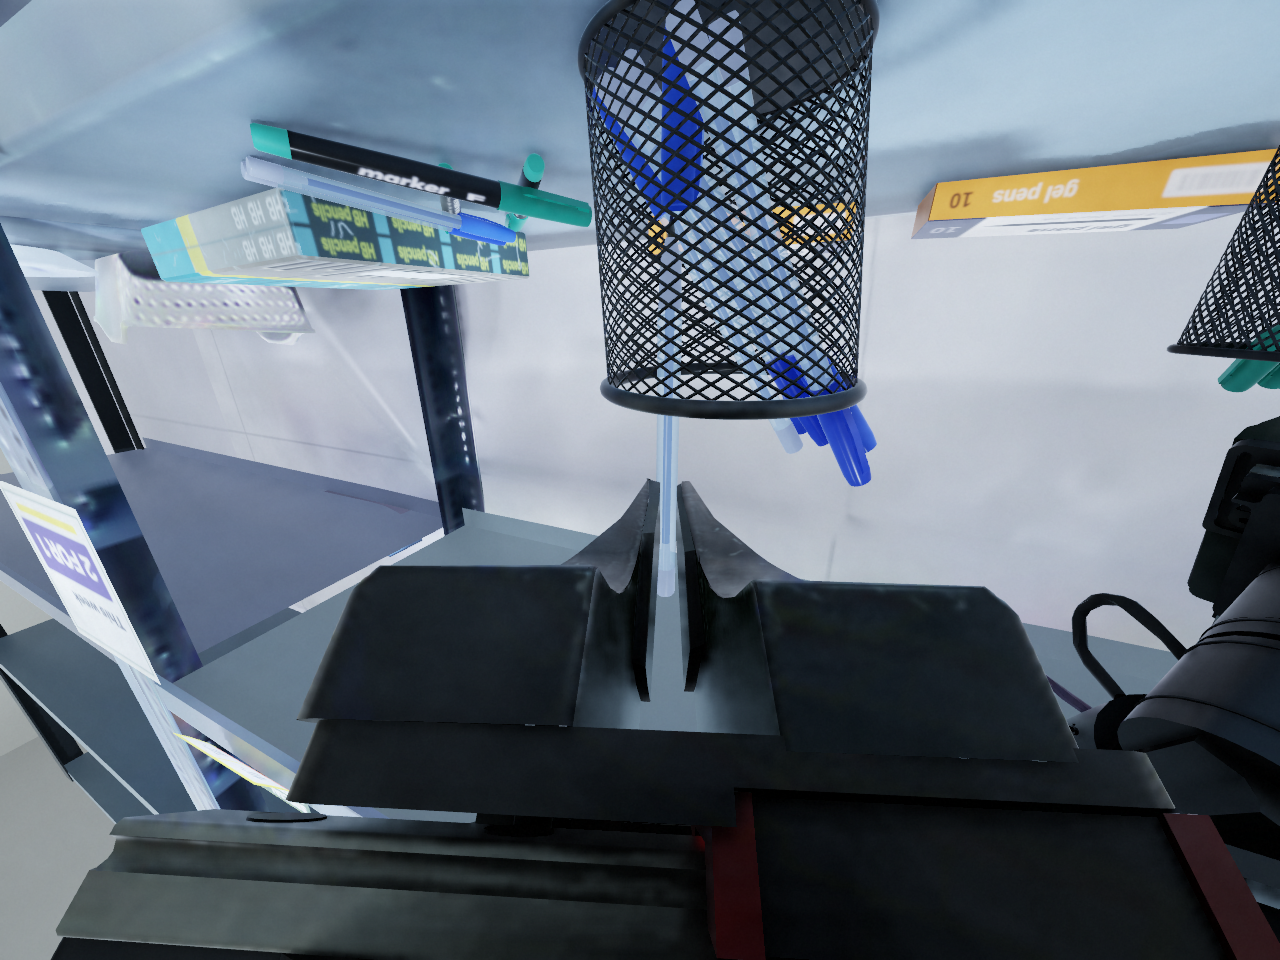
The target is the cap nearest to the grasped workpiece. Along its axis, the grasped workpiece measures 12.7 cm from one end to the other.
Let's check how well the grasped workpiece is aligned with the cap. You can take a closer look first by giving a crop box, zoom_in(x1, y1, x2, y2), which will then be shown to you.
zoom_in(600, 170, 750, 320)
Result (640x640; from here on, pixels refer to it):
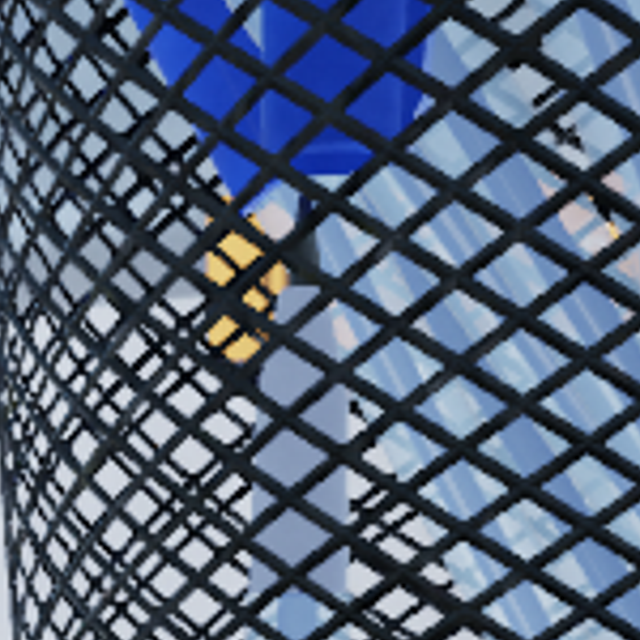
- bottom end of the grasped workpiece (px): (305, 186)
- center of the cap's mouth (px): (334, 162)
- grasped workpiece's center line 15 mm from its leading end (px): (300, 438)
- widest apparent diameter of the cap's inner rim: 114 px
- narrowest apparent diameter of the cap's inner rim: 24 px
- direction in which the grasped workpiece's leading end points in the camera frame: [-0.01, -0.93, -0.36]
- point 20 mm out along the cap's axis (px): (331, 495)
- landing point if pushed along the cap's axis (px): (305, 162)

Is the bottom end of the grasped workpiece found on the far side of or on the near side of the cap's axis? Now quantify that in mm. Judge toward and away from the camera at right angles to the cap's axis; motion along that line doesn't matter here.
0.3 mm to the near side

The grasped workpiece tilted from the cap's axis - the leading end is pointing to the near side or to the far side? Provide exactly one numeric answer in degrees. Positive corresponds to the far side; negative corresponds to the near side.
+1
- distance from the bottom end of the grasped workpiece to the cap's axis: 1.9 mm
